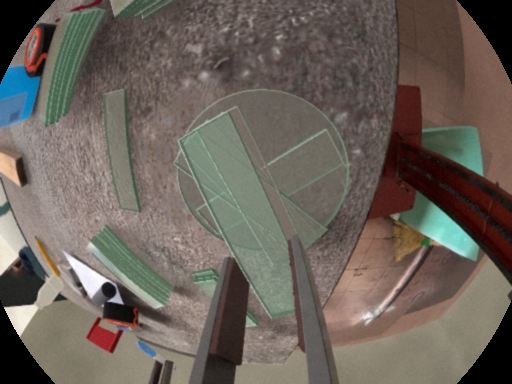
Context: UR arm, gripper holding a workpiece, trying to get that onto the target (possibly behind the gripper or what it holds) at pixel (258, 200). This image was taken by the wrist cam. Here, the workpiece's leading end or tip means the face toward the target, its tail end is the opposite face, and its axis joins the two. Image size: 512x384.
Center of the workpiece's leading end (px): (254, 233)
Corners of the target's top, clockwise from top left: (193, 128), (236, 105), (306, 254), (273, 265)
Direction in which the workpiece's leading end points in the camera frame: [0.15, -0.22, 0.96]
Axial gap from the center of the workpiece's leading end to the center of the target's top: 32.2 mm
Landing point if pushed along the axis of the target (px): (257, 203)
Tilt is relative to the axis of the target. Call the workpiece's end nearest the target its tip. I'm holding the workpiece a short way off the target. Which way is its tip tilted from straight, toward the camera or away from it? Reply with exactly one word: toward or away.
away
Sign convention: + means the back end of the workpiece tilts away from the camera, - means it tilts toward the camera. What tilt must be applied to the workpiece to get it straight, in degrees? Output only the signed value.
+12
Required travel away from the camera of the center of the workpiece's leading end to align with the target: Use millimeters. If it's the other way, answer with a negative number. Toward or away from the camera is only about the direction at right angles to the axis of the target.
-2.4
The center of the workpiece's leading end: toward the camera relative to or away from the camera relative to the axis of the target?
Away
